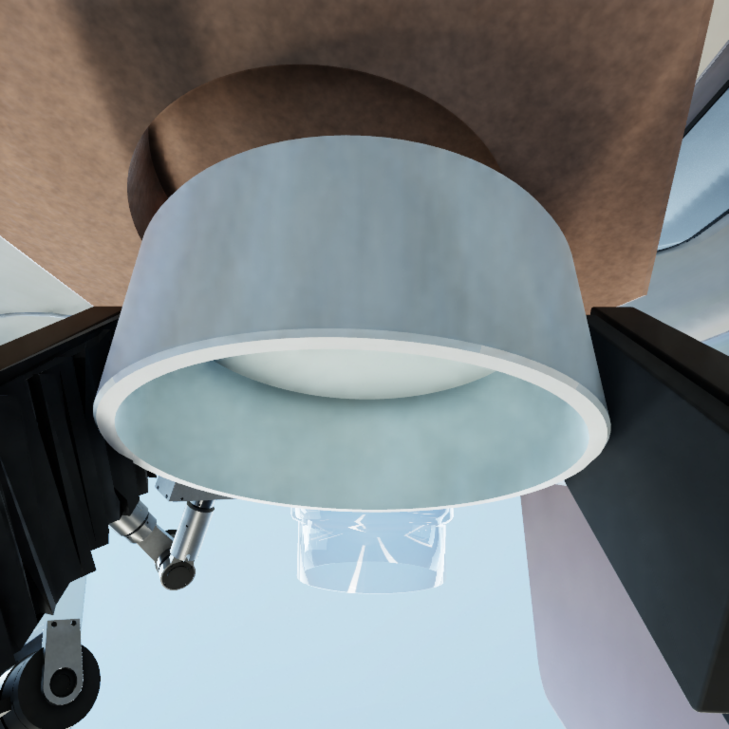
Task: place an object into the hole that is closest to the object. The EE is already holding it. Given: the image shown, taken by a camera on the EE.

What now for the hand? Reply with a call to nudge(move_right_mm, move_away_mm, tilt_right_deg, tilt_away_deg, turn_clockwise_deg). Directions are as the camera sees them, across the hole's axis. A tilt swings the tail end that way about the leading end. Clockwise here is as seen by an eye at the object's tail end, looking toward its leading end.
nudge(-7.0, 7.0, 0, 0, 0)
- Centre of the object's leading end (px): [357, 302]
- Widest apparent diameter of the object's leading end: 426 px
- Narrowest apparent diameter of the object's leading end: 260 px
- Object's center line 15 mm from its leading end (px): [353, 382]
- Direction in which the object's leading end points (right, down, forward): [0.03, -0.88, 0.47]
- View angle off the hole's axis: 49 degrees
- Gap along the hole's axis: 18.5 mm
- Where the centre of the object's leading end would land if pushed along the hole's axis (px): [360, 221]
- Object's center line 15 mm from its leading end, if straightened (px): [353, 382]
